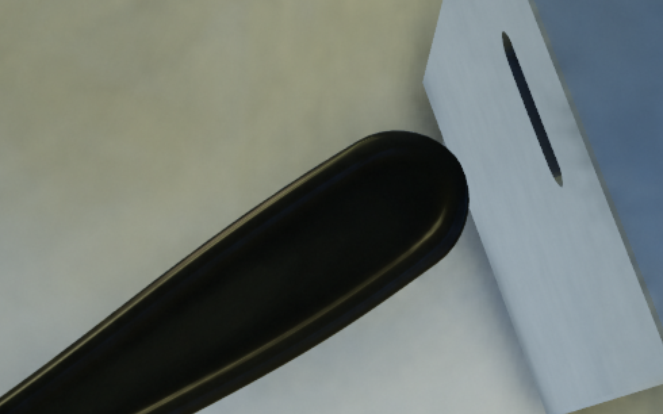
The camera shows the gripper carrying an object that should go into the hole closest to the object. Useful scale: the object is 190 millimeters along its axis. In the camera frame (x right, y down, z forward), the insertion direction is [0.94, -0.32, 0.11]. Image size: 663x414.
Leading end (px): (457, 160)
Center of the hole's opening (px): (531, 109)
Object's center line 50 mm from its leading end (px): (136, 374)
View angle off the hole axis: 76.7°
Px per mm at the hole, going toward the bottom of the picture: 7.7
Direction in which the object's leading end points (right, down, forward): [0.83, -0.55, 0.06]
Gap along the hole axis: 10.8 mm
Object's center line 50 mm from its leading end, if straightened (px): (89, 284)
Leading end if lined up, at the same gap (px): (453, 135)
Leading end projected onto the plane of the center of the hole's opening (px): (533, 134)
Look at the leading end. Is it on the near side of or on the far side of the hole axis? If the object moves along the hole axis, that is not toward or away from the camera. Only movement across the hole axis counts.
Far side
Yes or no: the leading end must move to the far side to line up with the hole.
No
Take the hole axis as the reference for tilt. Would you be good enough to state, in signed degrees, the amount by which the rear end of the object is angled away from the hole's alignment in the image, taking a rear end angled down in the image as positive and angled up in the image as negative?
+15.0°
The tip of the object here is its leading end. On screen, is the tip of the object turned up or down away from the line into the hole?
up
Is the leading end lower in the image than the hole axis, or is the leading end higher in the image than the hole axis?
Lower
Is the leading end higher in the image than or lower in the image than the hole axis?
Lower
